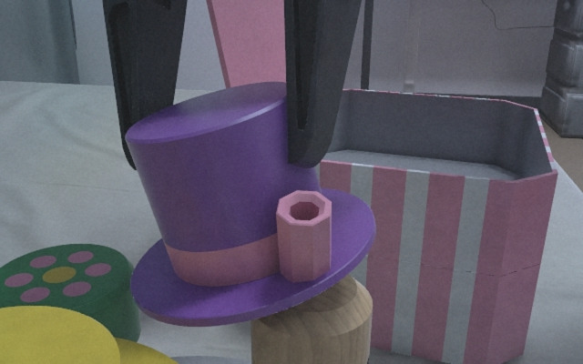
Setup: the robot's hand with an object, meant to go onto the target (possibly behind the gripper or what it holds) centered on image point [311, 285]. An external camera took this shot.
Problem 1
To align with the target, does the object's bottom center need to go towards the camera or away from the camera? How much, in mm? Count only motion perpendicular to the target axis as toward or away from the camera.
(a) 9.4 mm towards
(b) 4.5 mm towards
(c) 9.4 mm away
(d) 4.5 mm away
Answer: b
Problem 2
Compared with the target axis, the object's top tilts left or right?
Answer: Left
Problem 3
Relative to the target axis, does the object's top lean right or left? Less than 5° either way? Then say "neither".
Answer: Left
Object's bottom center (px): x=254, y=249
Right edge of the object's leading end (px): x=374, y=221
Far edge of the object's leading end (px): x=259, y=201
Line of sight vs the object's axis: 64.0°
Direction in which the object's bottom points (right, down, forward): [0.25, 0.90, 0.35]
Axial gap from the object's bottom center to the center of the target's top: 10.3 mm
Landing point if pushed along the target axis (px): x=254, y=278
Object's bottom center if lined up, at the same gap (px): x=312, y=256
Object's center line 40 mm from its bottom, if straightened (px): x=251, y=124
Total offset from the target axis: 18.3 mm
